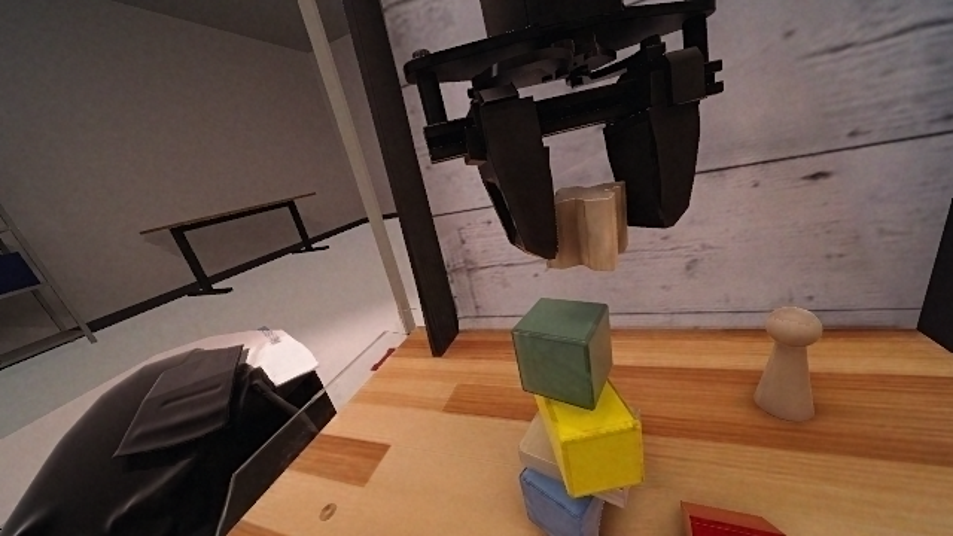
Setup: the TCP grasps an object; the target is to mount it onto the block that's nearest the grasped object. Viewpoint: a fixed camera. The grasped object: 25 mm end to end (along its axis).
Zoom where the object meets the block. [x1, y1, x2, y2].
[440, 90, 720, 370]
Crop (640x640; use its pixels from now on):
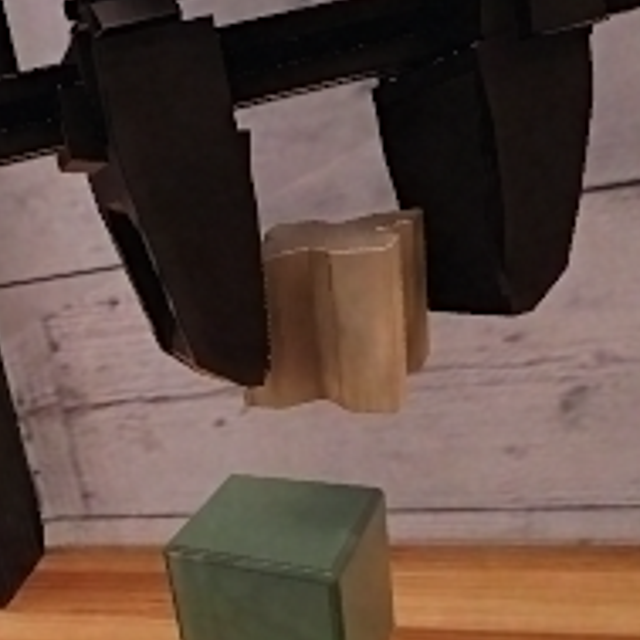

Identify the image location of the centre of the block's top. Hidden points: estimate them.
(273, 515)

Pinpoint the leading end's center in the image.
(337, 380)

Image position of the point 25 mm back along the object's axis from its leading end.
(323, 233)

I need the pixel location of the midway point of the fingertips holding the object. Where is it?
(354, 339)

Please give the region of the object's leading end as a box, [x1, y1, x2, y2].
[241, 353, 430, 415]

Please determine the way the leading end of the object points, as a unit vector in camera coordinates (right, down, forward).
[0.22, 0.91, 0.36]

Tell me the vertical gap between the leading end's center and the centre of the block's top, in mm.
19.3 mm

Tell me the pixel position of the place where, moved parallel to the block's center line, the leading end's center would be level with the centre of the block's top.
(348, 482)

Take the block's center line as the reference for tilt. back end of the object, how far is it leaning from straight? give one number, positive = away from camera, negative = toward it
-2°

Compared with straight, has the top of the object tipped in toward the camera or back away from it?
It has tipped 2 degrees in toward the camera.

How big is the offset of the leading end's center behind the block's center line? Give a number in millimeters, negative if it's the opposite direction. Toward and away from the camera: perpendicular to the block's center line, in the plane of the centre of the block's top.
9.8

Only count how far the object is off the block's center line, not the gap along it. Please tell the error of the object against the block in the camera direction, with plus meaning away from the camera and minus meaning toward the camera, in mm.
+9.8 mm

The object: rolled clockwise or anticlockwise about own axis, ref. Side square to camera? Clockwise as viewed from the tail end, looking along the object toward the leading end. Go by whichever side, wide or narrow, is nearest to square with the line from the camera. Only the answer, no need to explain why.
Clockwise

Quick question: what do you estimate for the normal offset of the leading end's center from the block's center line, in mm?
16.3 mm
